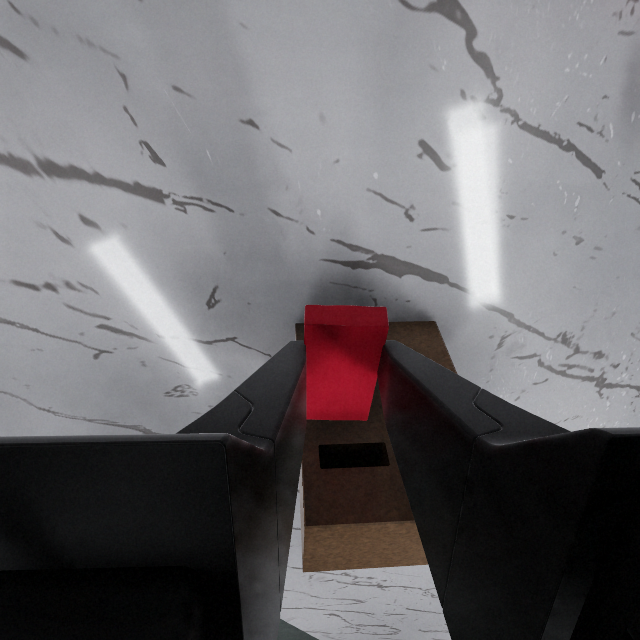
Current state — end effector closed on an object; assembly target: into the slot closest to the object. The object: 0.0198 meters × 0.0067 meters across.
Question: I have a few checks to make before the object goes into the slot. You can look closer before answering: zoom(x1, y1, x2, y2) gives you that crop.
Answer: zoom(190, 220, 500, 530)
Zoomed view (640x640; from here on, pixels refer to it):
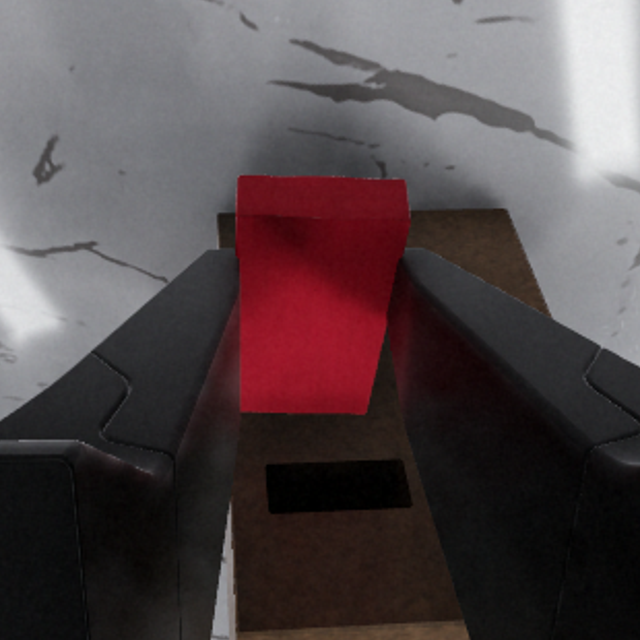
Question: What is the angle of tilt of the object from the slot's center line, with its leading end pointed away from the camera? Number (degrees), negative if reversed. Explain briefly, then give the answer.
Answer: Leading end at (299, 394)
30 mm back along its center line: (314, 270)
If it were straight, that would be at (314, 247)
The difference has a component of 21.2 px closer to the camera
At about 5.48 px/mm, that's 21.2 / 5.48 = 3.9 mm
Its tail end leans asin(3.9 / 30) = 7° that way, so its leading end points farther from the camera
Answer: 7
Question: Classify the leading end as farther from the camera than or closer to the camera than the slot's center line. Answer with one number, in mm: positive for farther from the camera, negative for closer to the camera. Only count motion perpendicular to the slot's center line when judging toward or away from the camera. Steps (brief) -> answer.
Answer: Leading end at (299, 394), slot at (337, 485)
Gap along the axis ≈ 11.4 mm
Pushed straight in, it lands at (294, 440)
Its miss has a component of 38.4 px farther from the camera
Scale that way ≈ 5.57 px/mm
Offset = 38.4 / 5.57 = 6.9 mm
Answer: 6.9
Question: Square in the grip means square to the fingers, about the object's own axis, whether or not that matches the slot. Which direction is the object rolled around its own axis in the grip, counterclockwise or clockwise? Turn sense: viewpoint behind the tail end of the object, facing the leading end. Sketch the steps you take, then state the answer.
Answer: Across its leading end, its midline runs from (233, 393) to (365, 395)
Square in the fingers, that would run from (233, 395) to (365, 394)
So it's rolled about 2° clockwise
Answer: Clockwise
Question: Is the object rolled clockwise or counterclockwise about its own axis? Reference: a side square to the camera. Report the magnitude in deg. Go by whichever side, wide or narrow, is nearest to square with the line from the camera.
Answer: Counterclockwise, 7°
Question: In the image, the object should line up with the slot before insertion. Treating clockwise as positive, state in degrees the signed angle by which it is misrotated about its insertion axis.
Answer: +4°
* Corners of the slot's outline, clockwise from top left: (264, 464), (402, 458), (413, 507), (268, 514)
